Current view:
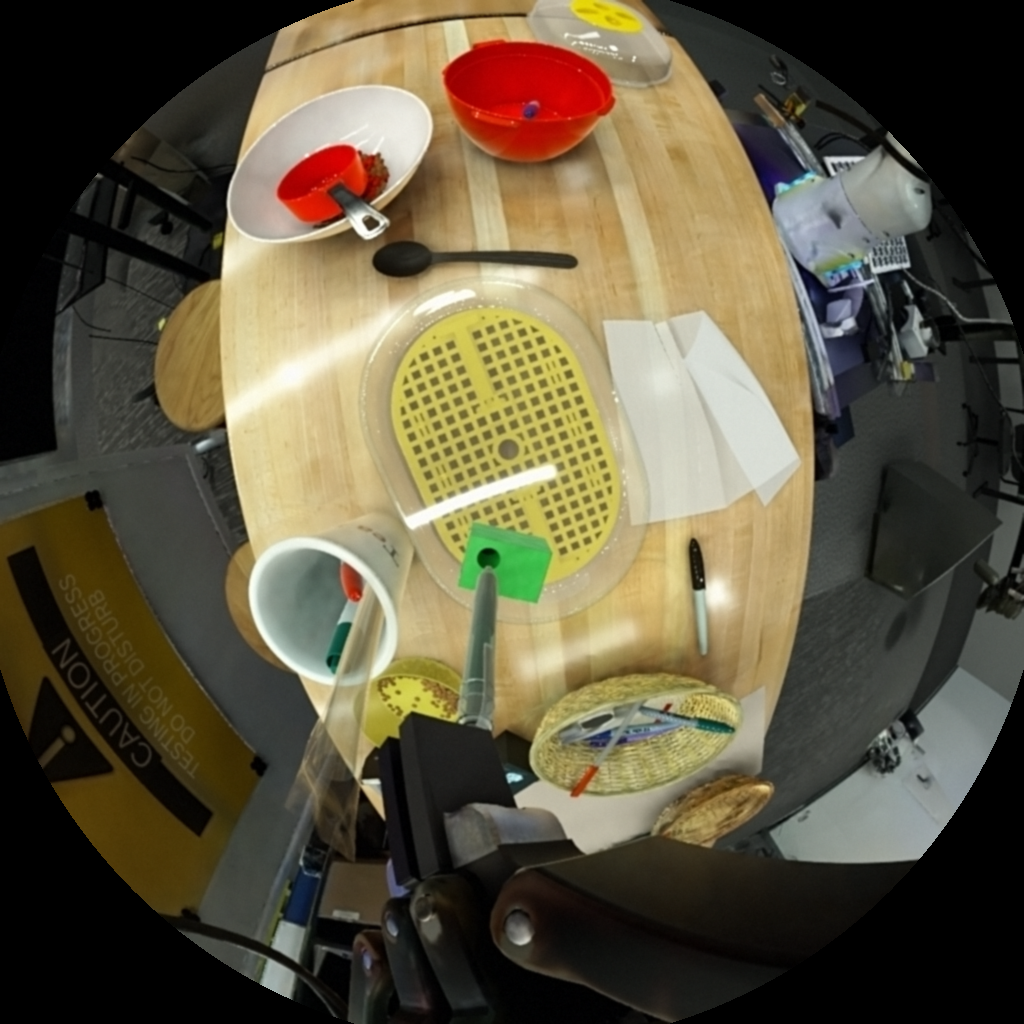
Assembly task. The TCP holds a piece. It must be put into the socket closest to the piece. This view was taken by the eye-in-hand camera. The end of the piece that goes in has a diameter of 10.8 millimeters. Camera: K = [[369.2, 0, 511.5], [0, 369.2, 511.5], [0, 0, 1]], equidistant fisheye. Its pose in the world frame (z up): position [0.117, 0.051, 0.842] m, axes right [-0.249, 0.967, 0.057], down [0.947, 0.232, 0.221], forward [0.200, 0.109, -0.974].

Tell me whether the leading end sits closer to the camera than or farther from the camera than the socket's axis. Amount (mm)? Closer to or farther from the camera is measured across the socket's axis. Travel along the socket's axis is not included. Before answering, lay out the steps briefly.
Leading end at (488, 567), socket at (488, 558)
Gap along the axis ≈ 2.4 mm
Pushed straight in, it lands at (488, 566)
Its miss has a component of 7.5 px farther from the camera
Scale that way ≈ 1.64 px/mm
Offset = 7.5 / 1.64 = 4.6 mm
=> 4.6 mm farther

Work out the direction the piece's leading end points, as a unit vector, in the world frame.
[-0.01, 0.03, -1.00]

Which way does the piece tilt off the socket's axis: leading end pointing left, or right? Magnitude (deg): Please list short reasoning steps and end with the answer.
Leading end at (488, 567)
50 mm back along its center line: (484, 609)
If it were straight, that would be at (488, 609)
The difference has a component of 3.6 px left
At about 2.29 px/mm, that's 3.6 / 2.29 = 1.6 mm
Its tail end leans asin(1.6 / 50) = 2° that way, so its leading end points right
=> 2 degrees right

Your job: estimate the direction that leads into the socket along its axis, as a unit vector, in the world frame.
[0.00, 0.00, -1.00]

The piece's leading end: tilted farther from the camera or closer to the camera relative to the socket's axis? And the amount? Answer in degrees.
0 degrees
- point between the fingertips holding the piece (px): (432, 739)
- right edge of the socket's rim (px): (500, 559)
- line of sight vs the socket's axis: 20 degrees
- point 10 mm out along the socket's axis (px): (488, 565)
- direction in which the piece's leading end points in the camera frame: [-0.03, -0.22, 0.97]
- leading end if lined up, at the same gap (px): (488, 560)
